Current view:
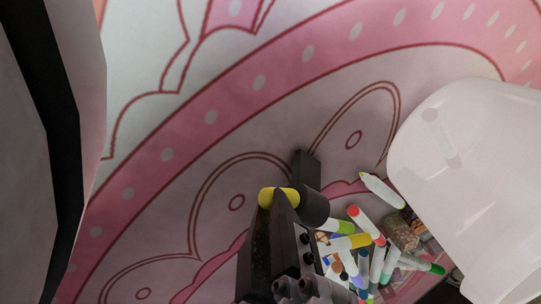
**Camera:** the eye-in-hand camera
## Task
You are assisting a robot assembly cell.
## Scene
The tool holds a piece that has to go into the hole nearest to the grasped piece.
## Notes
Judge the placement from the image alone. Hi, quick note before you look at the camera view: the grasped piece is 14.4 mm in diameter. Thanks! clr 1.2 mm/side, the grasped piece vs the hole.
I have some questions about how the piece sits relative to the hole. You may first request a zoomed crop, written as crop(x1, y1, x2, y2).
crop(240, 140, 340, 240)
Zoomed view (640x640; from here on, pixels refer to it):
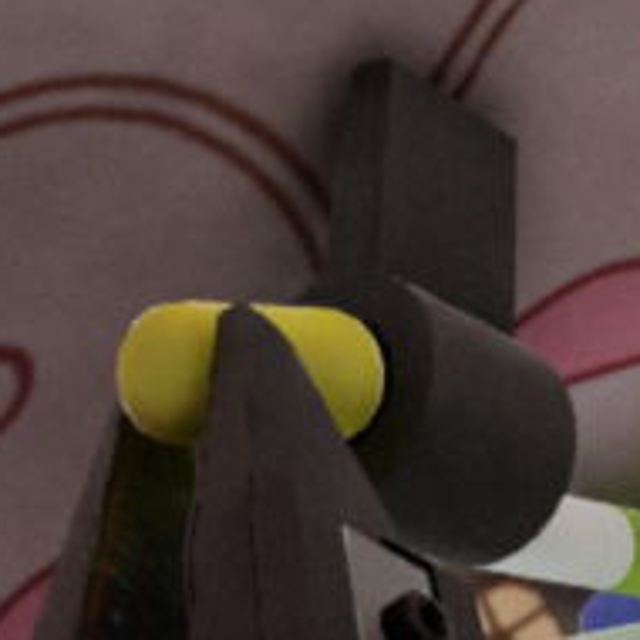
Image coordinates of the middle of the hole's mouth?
(334, 385)
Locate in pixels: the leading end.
(329, 375)
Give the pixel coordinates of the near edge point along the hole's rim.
(385, 408)
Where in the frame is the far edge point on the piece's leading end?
(278, 355)
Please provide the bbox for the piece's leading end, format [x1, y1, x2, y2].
[276, 310, 384, 441]
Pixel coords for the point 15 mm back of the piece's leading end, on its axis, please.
(246, 373)
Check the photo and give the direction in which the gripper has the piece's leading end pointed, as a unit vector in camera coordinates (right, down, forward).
[0.63, 0.15, 0.76]
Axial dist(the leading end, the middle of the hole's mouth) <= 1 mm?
No
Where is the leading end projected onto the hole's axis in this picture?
(300, 370)
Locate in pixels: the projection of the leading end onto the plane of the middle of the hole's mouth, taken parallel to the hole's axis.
(363, 391)
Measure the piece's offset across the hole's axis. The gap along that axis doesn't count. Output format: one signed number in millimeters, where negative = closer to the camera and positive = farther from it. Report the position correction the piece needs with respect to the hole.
4.4
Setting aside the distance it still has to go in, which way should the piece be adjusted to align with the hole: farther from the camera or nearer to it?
Farther
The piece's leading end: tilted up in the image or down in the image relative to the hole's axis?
Up
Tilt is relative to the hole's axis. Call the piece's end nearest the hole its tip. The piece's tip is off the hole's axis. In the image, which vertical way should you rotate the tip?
Down
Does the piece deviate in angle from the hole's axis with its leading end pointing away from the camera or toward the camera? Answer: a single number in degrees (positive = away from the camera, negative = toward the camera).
+13
